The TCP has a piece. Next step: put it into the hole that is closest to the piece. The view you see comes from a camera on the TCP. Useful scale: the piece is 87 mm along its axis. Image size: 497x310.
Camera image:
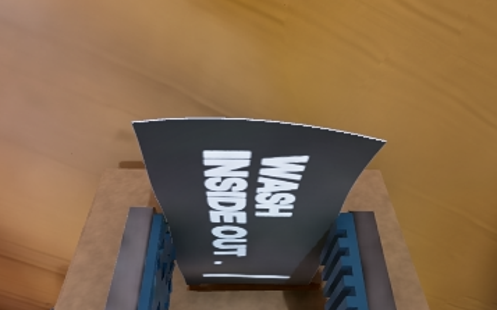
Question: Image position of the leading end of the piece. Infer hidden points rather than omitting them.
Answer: (247,283)
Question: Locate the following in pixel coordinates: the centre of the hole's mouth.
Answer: (254,284)
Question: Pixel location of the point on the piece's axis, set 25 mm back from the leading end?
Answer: (248,258)
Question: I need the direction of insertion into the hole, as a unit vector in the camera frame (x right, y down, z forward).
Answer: [0.00, 0.77, 0.64]
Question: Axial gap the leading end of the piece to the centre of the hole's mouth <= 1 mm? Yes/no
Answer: yes
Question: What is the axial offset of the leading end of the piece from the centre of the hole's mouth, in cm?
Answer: 0.03 cm
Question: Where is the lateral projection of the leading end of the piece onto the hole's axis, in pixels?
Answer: (254,283)
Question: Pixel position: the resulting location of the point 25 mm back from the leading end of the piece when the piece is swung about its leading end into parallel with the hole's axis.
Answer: (248,240)
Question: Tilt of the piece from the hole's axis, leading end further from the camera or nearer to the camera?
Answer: further
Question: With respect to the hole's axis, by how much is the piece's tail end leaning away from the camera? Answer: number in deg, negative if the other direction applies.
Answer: -12.2
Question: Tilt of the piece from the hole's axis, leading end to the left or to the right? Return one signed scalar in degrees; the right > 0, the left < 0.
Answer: -0.6
